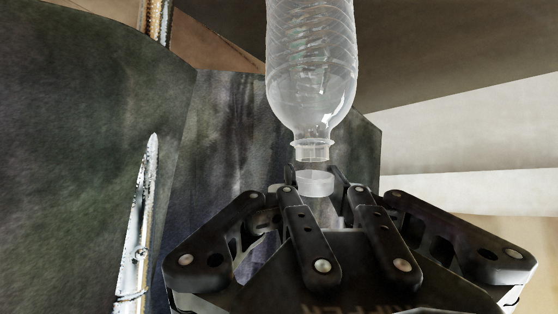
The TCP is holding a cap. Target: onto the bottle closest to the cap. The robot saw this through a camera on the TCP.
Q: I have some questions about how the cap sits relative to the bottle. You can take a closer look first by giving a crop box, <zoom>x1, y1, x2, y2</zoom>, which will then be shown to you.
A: <zoom>260, 100, 360, 200</zoom>
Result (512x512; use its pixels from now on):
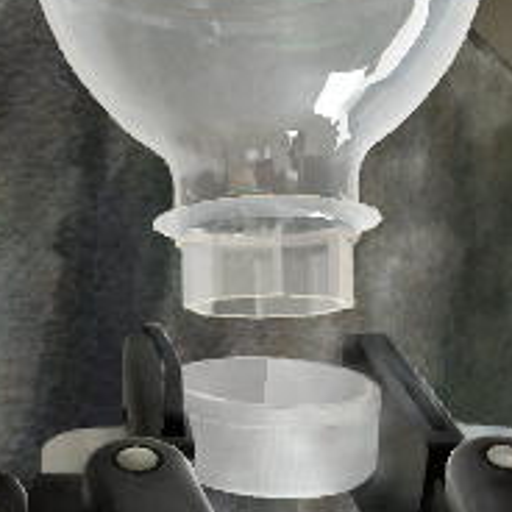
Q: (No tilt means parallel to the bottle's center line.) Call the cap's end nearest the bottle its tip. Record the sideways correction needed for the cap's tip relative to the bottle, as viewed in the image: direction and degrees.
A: Left, 4°
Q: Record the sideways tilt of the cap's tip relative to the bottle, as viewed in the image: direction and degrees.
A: Right, 4°
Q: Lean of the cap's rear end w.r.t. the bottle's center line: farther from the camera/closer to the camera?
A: Farther
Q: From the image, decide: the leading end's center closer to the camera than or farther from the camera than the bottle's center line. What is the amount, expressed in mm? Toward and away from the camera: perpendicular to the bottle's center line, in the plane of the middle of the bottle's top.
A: Unclear from this view: probably between 6.0 mm closer and 6.0 mm farther. I'd look again from closer, or from another side.
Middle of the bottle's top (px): [268, 307]
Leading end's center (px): [273, 379]
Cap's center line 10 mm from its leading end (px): [270, 450]
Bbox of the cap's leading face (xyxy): [167, 356, 381, 407]
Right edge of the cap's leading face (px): [380, 385]
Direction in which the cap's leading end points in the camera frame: [0.02, -0.99, -0.16]
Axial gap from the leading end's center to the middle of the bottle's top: 10.1 mm
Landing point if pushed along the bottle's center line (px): [271, 306]
